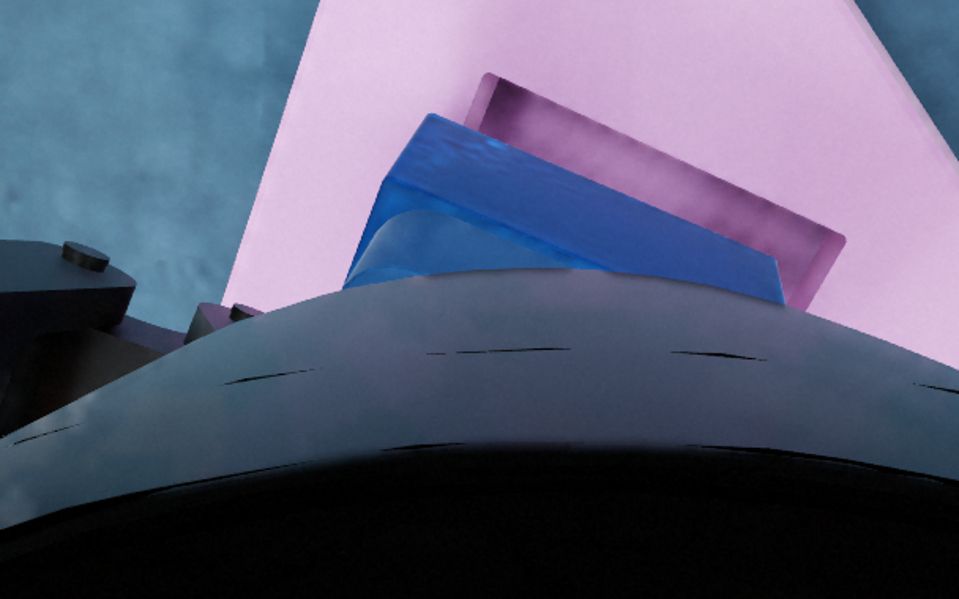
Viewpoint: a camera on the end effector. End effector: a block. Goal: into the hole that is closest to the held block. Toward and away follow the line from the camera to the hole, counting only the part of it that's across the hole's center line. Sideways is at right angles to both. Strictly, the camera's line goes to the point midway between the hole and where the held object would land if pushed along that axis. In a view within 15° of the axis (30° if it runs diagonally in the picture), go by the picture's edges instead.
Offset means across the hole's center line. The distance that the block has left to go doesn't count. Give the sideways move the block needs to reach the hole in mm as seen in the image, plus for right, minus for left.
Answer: +7.1 mm
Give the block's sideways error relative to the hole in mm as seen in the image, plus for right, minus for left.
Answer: -7.1 mm
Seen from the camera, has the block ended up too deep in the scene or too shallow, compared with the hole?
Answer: Too deep
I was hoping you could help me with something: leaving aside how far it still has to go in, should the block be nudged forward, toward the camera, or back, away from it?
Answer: forward
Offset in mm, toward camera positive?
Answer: -3.4 mm
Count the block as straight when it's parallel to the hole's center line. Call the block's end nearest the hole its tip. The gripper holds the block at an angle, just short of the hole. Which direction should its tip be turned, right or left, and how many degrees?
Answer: Right, 5.9 degrees
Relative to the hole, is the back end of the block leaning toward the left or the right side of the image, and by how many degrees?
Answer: Toward the right side, 5.9 degrees
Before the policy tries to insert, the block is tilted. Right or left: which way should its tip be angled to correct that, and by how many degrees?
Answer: Right, 5.9 degrees
